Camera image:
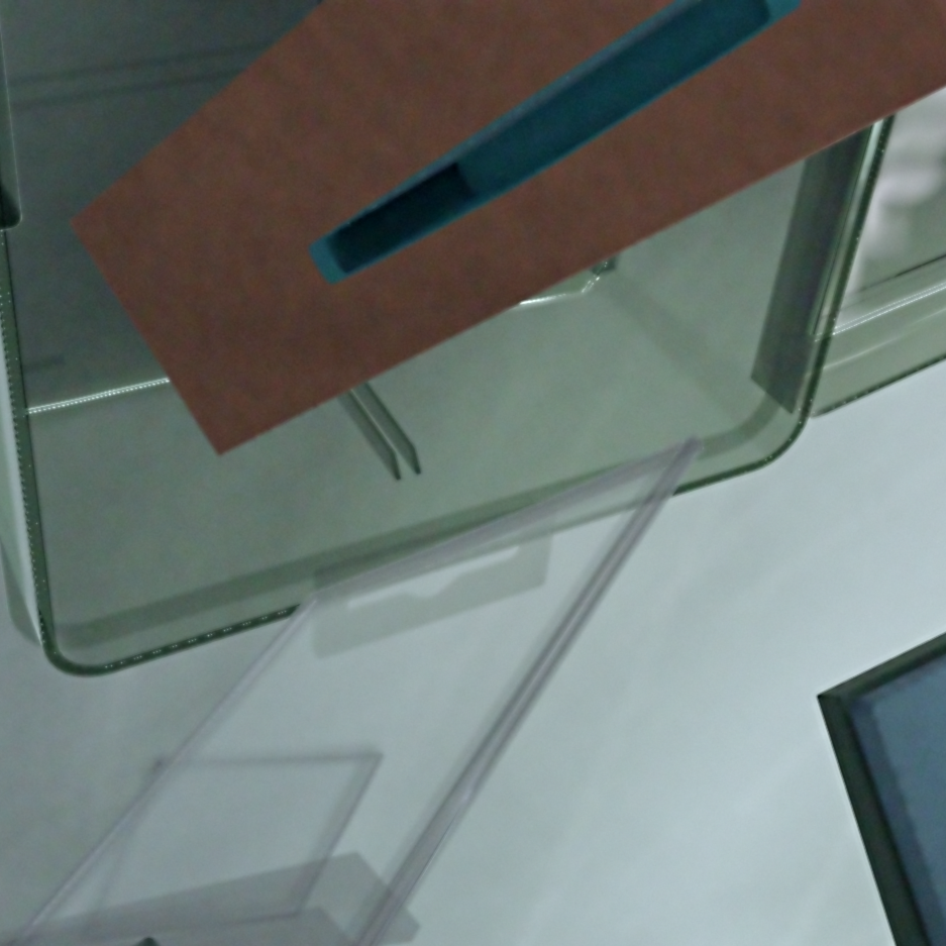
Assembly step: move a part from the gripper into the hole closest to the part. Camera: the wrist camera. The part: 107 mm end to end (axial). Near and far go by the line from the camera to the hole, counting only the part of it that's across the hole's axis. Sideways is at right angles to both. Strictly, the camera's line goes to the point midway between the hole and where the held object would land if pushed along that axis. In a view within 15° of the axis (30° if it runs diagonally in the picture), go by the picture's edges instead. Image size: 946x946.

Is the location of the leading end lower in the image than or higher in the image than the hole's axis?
Lower
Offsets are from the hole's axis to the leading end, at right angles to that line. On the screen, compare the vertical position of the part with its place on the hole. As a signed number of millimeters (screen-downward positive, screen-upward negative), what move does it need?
-25.3 mm
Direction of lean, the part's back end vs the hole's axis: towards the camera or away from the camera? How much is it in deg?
Towards, 6°
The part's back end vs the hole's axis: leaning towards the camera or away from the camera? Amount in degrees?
Towards, 6°
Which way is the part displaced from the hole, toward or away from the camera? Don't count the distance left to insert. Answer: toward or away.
away
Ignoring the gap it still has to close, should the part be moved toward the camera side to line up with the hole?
Yes
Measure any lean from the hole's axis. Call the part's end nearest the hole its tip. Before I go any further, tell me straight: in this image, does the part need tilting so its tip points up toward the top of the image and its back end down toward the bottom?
No
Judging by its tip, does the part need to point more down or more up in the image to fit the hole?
down
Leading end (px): [487, 527]
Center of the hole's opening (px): [514, 148]
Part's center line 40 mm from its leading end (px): [259, 839]
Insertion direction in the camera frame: [0.59, -0.48, 0.64]
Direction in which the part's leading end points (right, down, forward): [0.44, -0.56, 0.70]
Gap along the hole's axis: 8.1 mm
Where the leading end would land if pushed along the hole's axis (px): [535, 485]
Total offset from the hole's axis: 34.0 mm
